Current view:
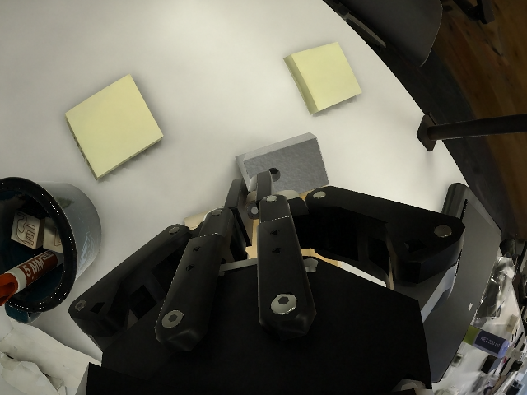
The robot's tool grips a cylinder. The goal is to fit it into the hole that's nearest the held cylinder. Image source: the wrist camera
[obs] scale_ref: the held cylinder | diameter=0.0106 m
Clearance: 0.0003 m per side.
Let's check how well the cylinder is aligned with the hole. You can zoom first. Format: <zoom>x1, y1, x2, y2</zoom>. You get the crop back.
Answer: <zoom>190, 110, 290, 210</zoom>
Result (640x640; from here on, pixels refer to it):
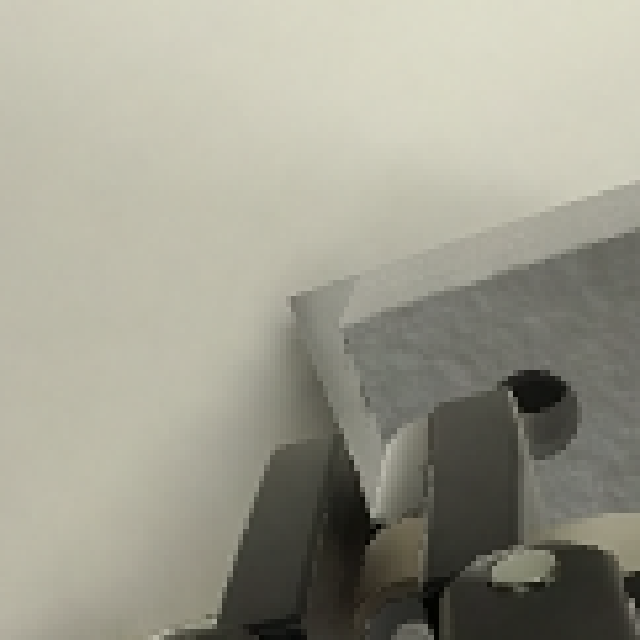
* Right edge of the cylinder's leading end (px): (489, 466)
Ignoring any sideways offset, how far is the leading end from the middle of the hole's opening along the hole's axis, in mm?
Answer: Unclear when looking along the axis: probably 28 to 50 mm. A side view would settle it.
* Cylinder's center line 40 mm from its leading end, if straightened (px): (417, 610)
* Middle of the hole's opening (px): (532, 415)
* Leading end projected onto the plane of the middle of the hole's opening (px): (448, 383)
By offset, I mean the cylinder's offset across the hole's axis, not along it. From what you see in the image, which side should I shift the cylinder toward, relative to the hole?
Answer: The right
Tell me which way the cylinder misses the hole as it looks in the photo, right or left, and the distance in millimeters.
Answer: Left, 10 millimeters
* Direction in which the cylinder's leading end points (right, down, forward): [0.02, -0.36, 0.93]
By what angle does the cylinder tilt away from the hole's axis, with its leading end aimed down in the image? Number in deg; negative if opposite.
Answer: -2
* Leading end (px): (436, 466)
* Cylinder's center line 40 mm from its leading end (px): (416, 624)
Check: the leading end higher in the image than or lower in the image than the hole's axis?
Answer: Higher
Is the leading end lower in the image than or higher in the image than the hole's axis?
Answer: Higher
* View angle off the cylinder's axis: 18 degrees
